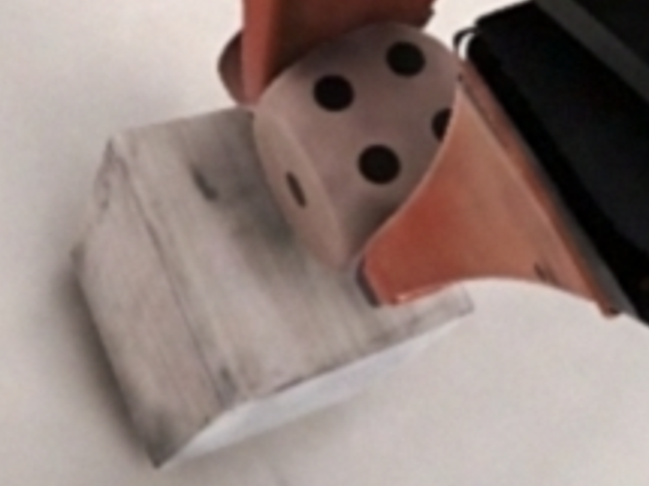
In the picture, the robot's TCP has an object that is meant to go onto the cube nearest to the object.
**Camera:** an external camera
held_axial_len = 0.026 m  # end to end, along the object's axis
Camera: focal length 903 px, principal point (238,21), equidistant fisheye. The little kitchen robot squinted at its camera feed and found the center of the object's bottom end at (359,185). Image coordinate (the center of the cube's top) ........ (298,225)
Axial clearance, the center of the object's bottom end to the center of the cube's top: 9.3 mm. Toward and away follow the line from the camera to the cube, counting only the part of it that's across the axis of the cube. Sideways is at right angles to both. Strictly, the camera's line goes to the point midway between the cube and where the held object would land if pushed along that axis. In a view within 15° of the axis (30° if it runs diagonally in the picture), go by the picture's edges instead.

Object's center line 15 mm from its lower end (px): (377,145)
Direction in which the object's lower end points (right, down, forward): [-0.05, 0.53, 0.84]
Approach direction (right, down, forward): [-0.29, 0.61, 0.74]
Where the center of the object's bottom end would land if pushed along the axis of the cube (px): (337,211)

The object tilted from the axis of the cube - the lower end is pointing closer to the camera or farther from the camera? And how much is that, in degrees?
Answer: 14° farther

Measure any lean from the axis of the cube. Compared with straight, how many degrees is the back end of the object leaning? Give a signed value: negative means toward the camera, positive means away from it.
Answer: -14°

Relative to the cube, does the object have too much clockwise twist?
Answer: No.

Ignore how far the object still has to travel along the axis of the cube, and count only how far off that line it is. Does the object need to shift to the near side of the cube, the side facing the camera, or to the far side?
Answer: near

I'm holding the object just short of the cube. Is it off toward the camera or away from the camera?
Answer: It's off away from the camera.

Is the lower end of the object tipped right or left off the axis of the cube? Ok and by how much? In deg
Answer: 7° right

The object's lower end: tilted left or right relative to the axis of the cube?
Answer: Right
